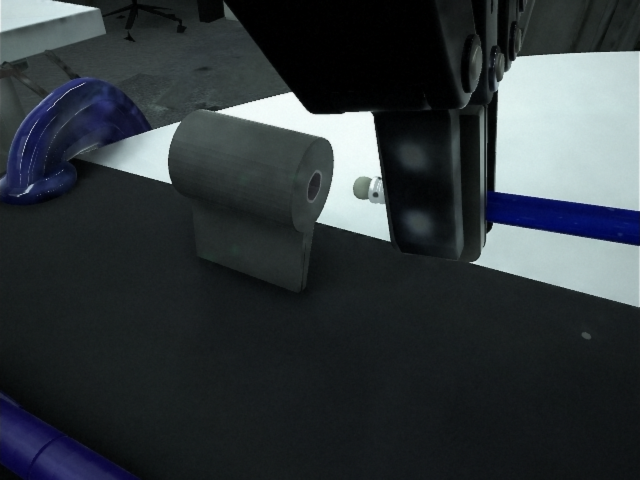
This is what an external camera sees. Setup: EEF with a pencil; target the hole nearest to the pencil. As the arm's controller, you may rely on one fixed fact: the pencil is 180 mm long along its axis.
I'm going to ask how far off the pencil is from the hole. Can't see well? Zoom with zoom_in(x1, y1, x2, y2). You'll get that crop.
zoom_in(250, 130, 380, 260)
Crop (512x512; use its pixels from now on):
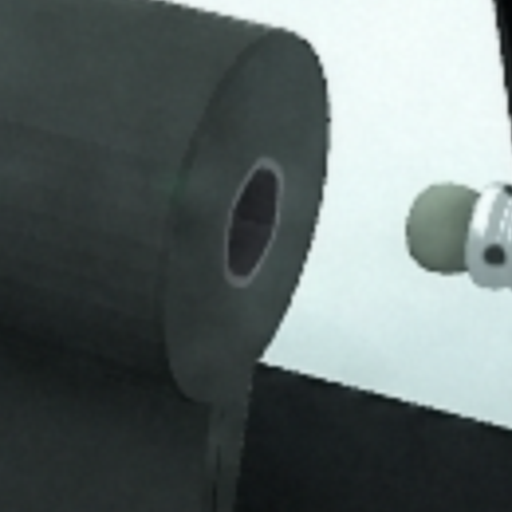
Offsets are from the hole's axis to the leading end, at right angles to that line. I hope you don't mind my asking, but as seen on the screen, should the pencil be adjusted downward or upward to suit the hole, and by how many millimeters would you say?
Downward, 2.8 mm
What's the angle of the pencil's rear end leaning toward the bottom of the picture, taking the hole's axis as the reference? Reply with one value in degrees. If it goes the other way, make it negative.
-6
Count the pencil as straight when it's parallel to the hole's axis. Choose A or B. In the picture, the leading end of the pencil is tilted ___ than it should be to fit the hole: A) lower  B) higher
A
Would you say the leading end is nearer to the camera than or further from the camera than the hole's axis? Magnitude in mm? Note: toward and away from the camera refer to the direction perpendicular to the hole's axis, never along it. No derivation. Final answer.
nearer, 1.7 mm
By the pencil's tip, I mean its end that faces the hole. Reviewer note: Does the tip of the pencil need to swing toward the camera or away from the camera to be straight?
The tip needs to swing 6° toward the camera.
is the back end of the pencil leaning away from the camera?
no
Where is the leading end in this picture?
[409, 223]
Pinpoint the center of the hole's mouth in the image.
[253, 223]
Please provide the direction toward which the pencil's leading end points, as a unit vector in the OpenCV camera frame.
[-0.89, -0.19, 0.42]
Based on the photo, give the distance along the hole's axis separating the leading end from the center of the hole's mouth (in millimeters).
11.6 mm
